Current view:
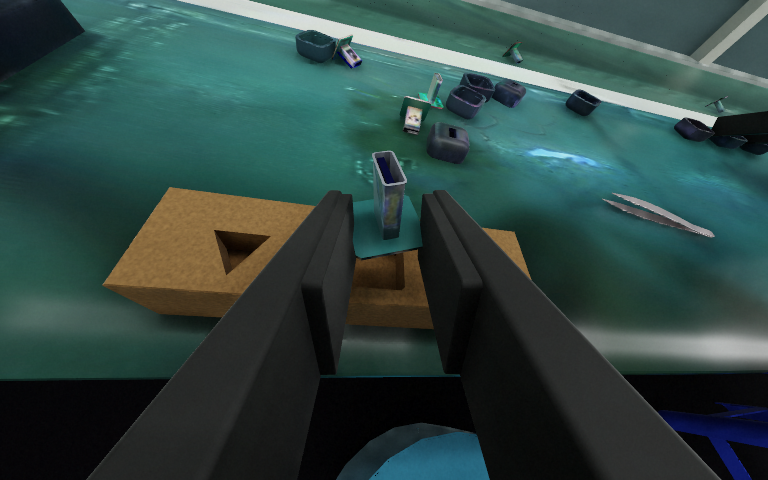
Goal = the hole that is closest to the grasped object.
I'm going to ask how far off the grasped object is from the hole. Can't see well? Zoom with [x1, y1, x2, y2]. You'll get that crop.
[250, 110, 480, 340]
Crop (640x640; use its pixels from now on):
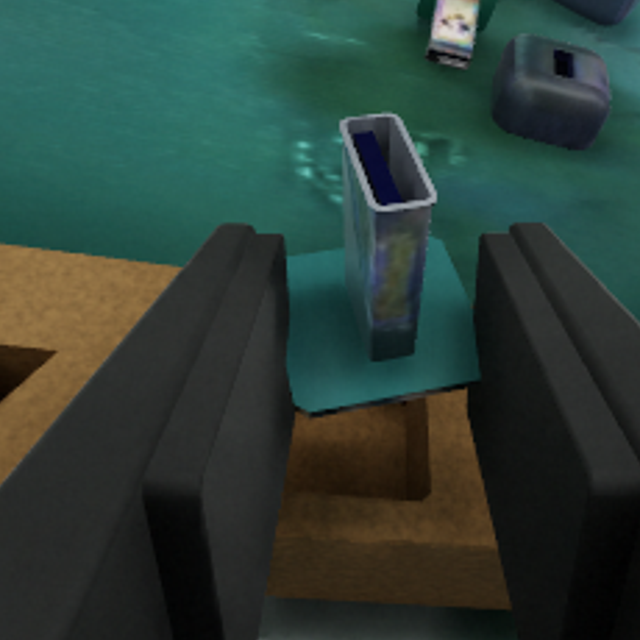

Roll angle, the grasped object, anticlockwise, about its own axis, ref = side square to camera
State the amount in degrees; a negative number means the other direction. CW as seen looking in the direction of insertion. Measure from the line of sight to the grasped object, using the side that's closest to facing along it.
16

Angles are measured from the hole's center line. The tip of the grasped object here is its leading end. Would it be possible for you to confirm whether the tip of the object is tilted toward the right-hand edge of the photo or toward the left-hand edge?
It is tilted toward the right-hand edge.

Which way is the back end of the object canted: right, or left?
It's canted left.

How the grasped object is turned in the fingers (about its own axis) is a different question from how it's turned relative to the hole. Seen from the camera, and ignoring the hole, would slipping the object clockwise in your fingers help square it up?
Yes

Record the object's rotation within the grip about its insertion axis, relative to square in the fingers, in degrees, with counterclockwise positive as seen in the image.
+14°

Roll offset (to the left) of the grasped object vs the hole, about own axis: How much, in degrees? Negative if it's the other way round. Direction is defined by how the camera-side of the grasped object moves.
-14

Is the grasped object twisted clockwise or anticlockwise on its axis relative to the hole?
anticlockwise

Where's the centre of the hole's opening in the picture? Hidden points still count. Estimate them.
(348, 416)

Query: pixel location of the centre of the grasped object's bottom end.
(374, 328)

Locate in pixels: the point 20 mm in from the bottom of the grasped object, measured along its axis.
(380, 185)

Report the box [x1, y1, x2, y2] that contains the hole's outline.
[258, 338, 431, 502]

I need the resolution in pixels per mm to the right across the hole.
7.1

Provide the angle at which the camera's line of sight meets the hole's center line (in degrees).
30°

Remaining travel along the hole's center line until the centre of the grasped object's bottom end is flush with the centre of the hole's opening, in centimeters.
2.18 cm

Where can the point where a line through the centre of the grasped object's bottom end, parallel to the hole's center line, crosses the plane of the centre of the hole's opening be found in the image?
(344, 418)
